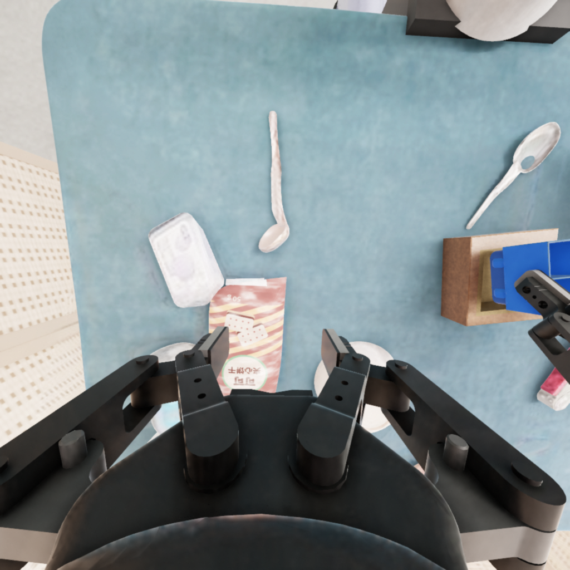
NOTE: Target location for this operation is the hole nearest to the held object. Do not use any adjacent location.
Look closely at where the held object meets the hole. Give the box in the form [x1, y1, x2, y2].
[410, 220, 570, 380]
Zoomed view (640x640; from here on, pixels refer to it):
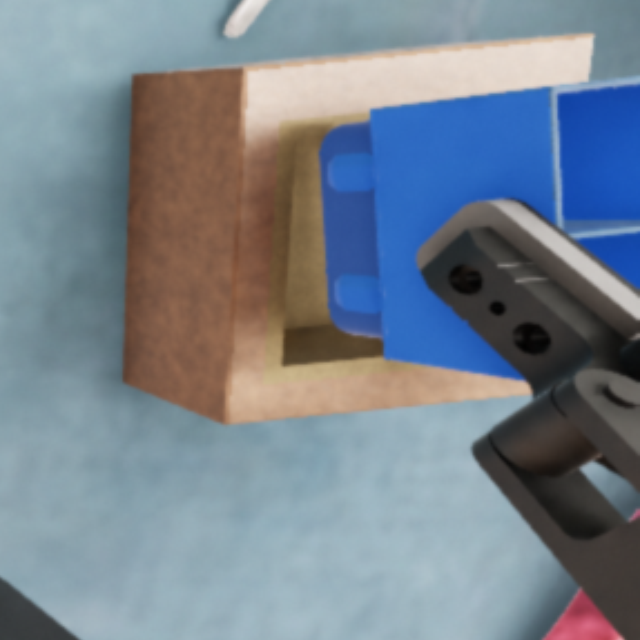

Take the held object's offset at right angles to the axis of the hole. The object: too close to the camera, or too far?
Too close

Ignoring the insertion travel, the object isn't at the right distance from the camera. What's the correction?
Move it farther from the camera.

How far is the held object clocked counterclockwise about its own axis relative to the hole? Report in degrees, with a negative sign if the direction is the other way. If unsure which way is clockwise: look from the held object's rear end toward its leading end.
+0.6

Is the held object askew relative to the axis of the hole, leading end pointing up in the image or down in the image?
Down

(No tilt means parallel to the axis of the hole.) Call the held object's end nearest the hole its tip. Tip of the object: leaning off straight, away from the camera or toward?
Away

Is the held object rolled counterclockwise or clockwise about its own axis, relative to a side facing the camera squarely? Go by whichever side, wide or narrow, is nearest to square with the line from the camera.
Counterclockwise
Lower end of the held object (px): (430, 221)
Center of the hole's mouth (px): (404, 243)
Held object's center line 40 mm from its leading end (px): (623, 222)
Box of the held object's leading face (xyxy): [316, 103, 543, 337]
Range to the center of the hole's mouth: 35.9 cm
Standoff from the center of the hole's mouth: 13 mm
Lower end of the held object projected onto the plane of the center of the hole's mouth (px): (380, 215)
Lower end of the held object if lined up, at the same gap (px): (455, 250)
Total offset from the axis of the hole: 12 mm
